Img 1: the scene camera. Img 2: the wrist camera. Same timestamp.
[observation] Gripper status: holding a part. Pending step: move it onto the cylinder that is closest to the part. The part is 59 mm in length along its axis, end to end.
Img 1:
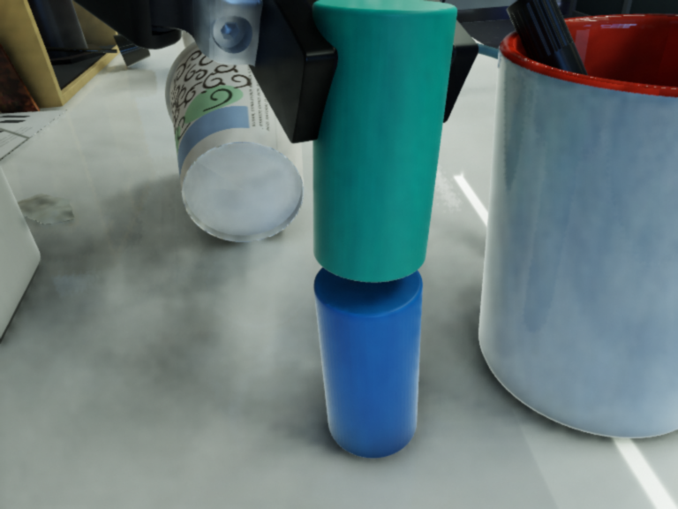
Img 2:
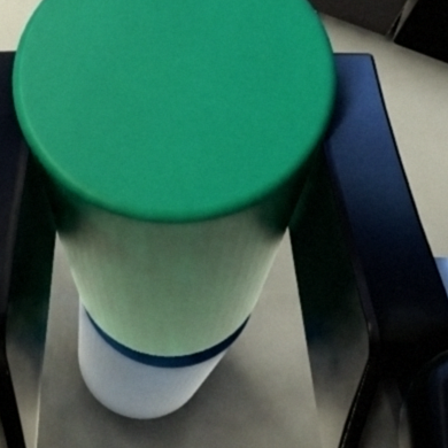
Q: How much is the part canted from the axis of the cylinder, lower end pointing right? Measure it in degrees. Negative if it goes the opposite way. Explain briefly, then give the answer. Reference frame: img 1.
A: Lower end at (369, 252)
50 mm back along its center line: (381, 49)
If it were straight, that would be at (364, 52)
The difference has a component of 17.6 px right
At about 4.78 px/mm, that's 17.6 / 4.78 = 3.7 mm
Its top leans asin(3.7 / 50) = 4° that way, so its lower end points left
Answer: -4
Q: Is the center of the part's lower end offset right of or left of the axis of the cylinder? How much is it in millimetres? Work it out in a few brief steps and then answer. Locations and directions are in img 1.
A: Lower end at (369, 252), cylinder at (367, 279)
Gap along the axis ≈ 8.3 mm
Pushed straight on, it lands at (369, 278)
Its miss has a component of 2.1 px right
Scale that way ≈ 3.7 px/mm
Offset = 2.1 / 3.7 = 0.6 mm
Answer: Right, 0.6 mm
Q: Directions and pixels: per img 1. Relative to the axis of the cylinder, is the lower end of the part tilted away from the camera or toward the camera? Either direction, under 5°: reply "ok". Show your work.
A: Lower end at (369, 252)
50 mm back along its center line: (381, 49)
If it were straight, that would be at (364, 52)
The difference has a component of 3.0 px away from the camera
At about 1.08 px/mm, that's 3.0 / 1.08 = 2.8 mm
Its top leans asin(2.8 / 50) = 3° that way, so its lower end points toward the camera
Answer: ok
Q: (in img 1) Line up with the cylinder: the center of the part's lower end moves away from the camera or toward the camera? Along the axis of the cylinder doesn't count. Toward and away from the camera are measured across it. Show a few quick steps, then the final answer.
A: Img 1: lower end at (369, 252), cylinder at (367, 279)
Img 2: lower end at (168, 263), cylinder at (168, 277)
Let g be the gap along the axis, d the offset away from img 1's camera, and s the offset to the right in img 1
s ≈ 0.6 mm
In img 1 it looks 7.1 mm out along the axis: 0.8 g + 0.6 d = 7.1
In img 2 it looks 2.1 mm out along the axis: 0.31 g - 0.94 d + 0.16 s = 2.1
Solving: g = 8.4 mm, d = 0.6 mm
Answer: Toward
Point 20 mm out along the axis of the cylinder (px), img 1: (365, 215)
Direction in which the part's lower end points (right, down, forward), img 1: [-0.02, 0.86, 0.51]
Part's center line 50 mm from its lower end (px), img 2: (172, 114)
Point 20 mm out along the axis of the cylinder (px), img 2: (182, 236)
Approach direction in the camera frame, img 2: [-0.07, 0.38, 0.92]
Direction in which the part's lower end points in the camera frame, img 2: [0.03, 0.37, 0.93]
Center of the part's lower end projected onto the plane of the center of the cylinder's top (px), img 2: (163, 279)
